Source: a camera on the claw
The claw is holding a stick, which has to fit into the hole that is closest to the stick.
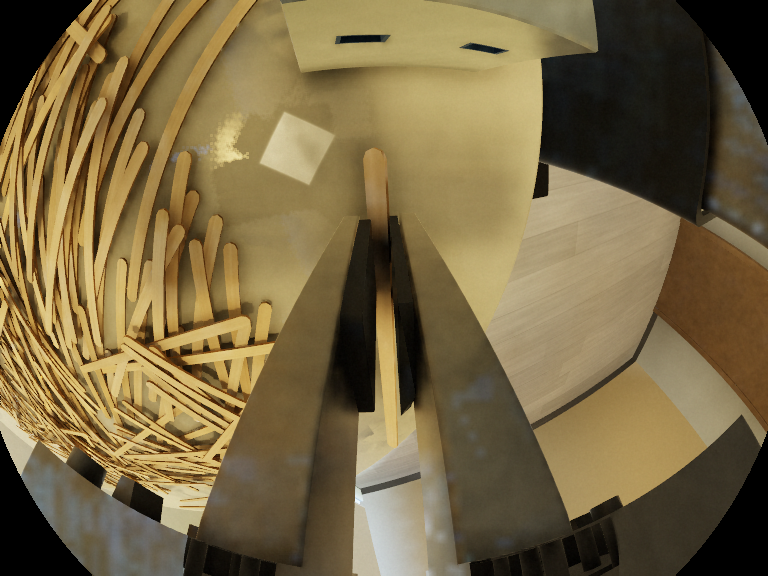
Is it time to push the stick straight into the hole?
Not yet. Turn the stick 38° clockwise, as seen from its tail end. Then push it straight in.

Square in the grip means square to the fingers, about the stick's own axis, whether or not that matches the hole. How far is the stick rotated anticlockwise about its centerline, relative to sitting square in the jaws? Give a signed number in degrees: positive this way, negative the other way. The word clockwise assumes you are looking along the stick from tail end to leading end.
+27

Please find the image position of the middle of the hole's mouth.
(362, 38)

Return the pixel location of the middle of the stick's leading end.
(374, 147)

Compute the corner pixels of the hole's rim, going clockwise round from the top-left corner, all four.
(341, 36), (385, 35), (380, 41), (339, 43)

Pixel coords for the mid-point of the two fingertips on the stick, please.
(381, 257)

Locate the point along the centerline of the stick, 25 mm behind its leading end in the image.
(380, 244)

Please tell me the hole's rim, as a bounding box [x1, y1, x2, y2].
[339, 35, 385, 43]

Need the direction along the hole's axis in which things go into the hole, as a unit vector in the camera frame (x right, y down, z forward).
[-0.06, -0.84, -0.54]

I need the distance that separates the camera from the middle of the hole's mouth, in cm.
7.1 cm

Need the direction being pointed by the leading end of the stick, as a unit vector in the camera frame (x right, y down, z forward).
[-0.05, -0.85, -0.53]

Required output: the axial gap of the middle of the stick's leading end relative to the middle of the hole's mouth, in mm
26.9

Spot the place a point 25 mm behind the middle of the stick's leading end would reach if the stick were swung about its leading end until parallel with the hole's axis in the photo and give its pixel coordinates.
(380, 243)

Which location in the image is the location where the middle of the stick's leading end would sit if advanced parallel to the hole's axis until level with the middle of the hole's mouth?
(366, 39)
